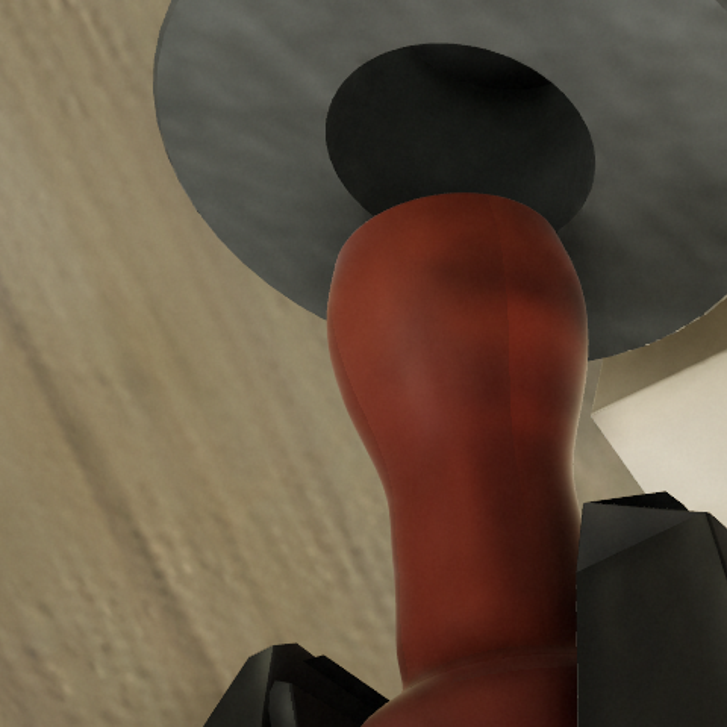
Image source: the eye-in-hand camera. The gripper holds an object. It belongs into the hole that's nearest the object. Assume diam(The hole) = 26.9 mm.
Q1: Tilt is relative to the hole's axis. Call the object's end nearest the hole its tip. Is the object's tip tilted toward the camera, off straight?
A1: Yes.
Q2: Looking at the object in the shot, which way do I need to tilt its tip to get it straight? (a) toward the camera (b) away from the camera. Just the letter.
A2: b
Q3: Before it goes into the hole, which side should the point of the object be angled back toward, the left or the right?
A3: It should be angled back toward the right.
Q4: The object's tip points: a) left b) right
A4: a
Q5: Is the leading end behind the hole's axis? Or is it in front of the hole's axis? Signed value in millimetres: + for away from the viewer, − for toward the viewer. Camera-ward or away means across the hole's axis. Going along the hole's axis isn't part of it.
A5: 9
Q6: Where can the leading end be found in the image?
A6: [447, 261]
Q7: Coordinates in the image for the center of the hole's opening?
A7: [457, 153]
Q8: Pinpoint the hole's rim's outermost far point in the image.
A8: [435, 246]
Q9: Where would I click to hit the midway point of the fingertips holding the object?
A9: [512, 627]
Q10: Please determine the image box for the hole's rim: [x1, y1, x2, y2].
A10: [325, 43, 594, 252]
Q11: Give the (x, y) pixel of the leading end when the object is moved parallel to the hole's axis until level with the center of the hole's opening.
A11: [457, 220]
